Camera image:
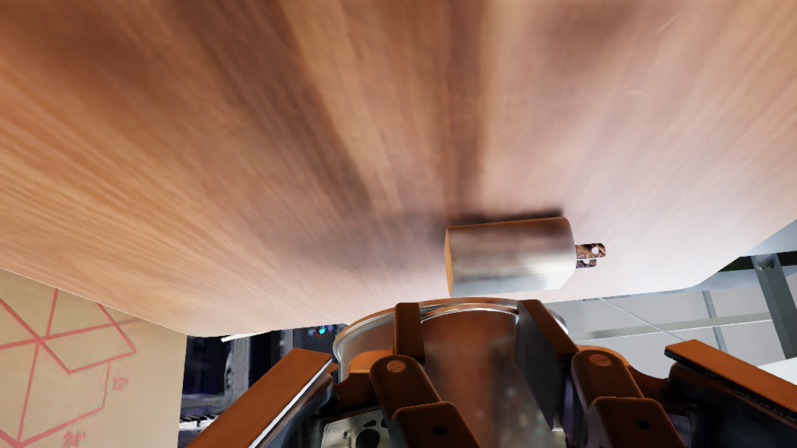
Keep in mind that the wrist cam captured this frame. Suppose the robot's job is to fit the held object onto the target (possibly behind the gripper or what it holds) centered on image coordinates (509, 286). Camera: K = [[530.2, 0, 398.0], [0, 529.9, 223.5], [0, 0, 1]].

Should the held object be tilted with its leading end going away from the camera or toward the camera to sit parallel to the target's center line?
toward
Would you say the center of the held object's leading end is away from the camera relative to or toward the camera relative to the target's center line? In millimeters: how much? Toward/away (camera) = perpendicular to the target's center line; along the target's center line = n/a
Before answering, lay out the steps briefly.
Leading end at (448,342), target at (509,286)
Gap along the axis ≈ 18.3 mm
Pushed straight on, it lands at (444,299)
Its miss has a component of 6.0 px away from the camera
Scale that way ≈ 0.59 px/mm
Offset = 6.0 / 0.59 = 10.2 mm
Answer: 10.2 mm away
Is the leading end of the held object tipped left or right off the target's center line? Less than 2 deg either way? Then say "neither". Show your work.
Leading end at (448,342)
20 mm back along its center line: (453,391)
If it were straight, that would be at (454,392)
The difference has a component of 0.0 px right
At about 2.5 px/mm, that's 0.0 / 2.5 = 0.0 mm
Its rear end leans asin(0.0 / 20) = 0° that way
Answer: neither
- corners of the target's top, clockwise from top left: (452,280), (577,270), (559,290), (448,300)
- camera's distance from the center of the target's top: 22.2 cm
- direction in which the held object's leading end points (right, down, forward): [-0.05, -0.86, 0.51]
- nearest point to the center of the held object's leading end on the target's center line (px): (516,331)
